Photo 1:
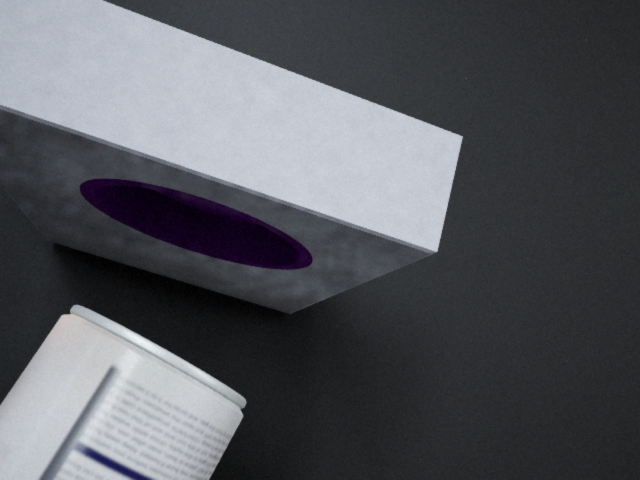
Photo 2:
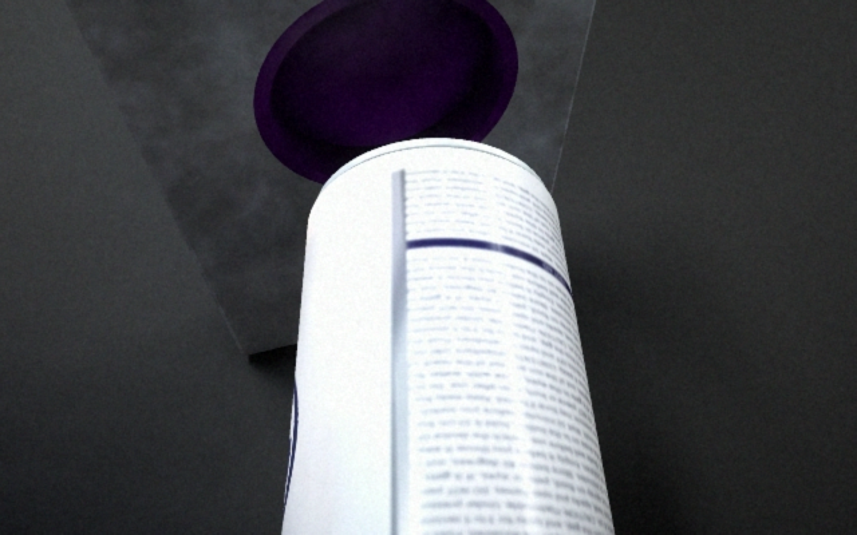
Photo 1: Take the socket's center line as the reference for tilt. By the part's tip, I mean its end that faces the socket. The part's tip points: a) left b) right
b

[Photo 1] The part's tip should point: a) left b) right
a

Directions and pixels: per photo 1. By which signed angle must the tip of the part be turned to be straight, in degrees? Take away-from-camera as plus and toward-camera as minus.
-1.7°

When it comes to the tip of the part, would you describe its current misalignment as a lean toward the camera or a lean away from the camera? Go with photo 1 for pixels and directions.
Away

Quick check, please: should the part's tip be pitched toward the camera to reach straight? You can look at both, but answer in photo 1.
Yes

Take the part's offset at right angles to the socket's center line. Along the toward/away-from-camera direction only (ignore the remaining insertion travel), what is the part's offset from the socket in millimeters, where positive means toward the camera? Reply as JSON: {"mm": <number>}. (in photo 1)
{"mm": -6.3}

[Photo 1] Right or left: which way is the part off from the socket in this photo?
It's off to the right.
